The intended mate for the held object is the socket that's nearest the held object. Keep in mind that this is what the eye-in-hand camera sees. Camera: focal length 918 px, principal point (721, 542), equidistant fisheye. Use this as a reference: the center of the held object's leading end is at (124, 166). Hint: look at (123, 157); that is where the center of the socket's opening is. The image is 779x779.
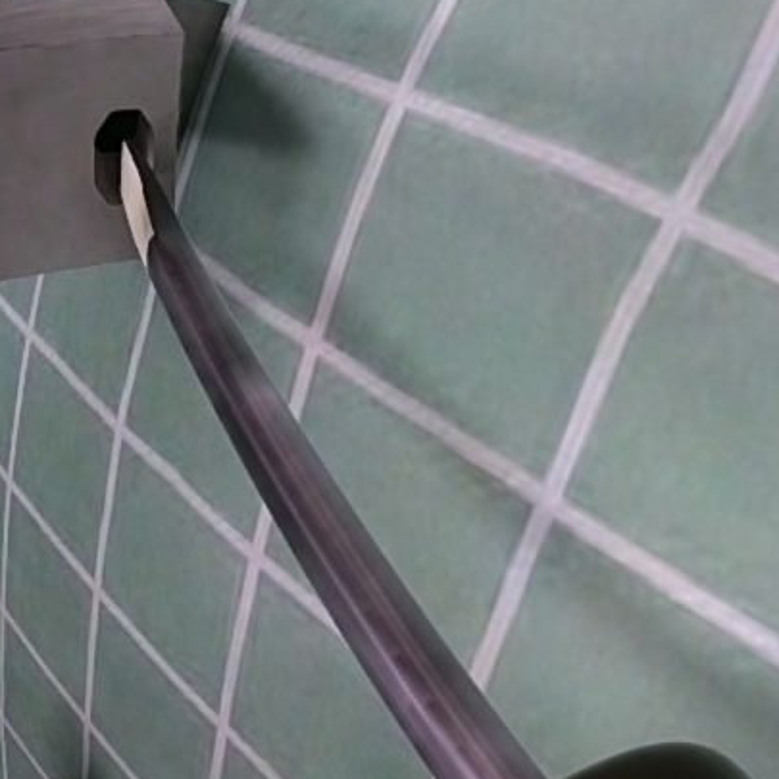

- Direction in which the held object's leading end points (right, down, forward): [-0.64, -0.65, 0.40]

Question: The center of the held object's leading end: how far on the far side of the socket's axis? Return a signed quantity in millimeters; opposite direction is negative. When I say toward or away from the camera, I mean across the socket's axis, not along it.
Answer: 0.2
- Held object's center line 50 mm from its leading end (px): (231, 374)
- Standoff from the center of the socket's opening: 2.9 mm

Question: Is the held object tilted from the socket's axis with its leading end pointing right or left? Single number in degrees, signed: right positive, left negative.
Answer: -5

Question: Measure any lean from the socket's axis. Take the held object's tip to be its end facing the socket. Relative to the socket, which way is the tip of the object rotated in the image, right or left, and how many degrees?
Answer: Left, 5 degrees
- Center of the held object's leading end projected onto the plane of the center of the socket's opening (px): (123, 159)

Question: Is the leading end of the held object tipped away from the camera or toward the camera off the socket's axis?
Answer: Toward

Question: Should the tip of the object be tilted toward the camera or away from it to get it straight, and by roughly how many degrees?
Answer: Away from the camera, 4°
